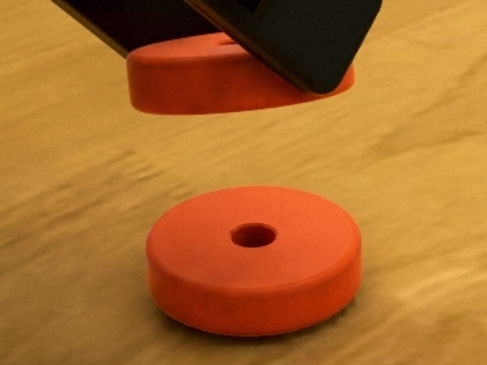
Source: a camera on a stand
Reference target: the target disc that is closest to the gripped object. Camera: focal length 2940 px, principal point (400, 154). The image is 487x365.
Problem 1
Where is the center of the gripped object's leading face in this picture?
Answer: (243, 98)
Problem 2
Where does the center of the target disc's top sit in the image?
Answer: (253, 235)
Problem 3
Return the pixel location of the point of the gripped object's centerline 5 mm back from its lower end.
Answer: (240, 68)
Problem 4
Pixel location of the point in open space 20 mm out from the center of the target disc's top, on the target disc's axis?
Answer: (249, 133)
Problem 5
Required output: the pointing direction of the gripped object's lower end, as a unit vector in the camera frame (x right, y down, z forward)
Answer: [0.10, 0.98, 0.15]
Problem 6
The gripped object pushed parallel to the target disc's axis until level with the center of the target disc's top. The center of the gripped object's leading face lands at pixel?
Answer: (250, 255)
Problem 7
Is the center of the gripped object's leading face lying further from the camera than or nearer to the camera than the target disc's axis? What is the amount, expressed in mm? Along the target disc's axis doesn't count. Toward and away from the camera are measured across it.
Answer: Nearer, 7.1 mm
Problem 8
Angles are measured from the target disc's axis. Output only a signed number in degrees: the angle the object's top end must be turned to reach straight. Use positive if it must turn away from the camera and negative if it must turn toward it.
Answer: -20
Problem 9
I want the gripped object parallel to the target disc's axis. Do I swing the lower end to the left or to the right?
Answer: Left
